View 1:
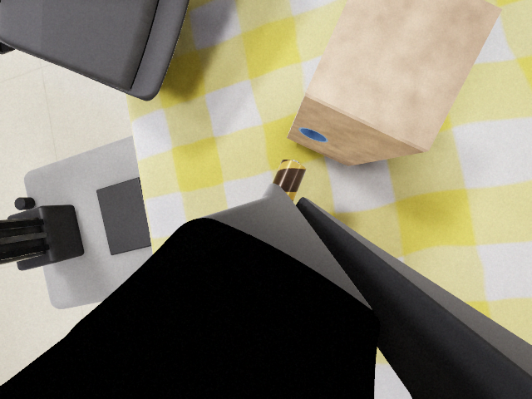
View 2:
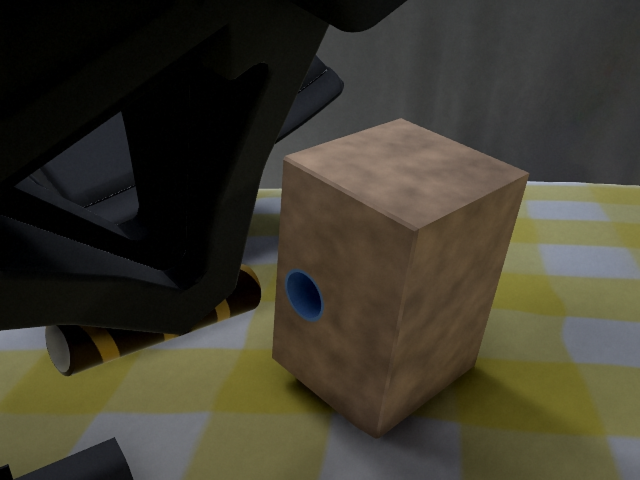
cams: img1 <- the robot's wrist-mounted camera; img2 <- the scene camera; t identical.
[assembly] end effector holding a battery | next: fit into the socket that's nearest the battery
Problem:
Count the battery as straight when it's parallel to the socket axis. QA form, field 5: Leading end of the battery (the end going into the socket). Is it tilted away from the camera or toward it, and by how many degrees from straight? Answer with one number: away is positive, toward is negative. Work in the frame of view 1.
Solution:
9°
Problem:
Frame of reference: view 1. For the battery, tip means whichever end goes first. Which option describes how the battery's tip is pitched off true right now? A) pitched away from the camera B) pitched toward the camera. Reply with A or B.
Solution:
A
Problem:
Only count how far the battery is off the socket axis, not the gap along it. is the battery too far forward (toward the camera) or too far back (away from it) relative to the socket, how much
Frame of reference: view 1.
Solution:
too far forward, 8.0 mm
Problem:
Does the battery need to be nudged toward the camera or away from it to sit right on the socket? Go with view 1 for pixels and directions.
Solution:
Away from it
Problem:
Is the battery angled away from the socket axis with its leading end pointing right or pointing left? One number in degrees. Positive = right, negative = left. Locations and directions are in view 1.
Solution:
-2
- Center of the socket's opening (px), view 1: [313, 135]
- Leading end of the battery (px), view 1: [295, 161]
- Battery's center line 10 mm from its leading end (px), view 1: [285, 184]
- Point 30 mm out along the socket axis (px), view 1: [283, 199]
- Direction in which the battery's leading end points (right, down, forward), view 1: [0.38, -0.92, 0.08]
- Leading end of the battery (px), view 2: [250, 285]
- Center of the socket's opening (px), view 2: [303, 295]
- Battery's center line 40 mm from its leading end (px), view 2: [80, 340]
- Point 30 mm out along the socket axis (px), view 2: [199, 349]
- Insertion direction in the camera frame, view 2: [0.71, -0.32, 0.62]
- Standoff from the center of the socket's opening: 14.3 mm
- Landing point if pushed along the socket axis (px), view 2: [298, 263]
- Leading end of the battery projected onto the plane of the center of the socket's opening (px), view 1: [311, 128]
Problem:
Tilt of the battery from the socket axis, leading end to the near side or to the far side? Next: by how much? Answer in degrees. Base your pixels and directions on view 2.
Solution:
Far side, 8°
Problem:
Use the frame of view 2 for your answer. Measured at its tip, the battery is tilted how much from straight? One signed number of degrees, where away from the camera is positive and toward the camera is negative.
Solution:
+8°
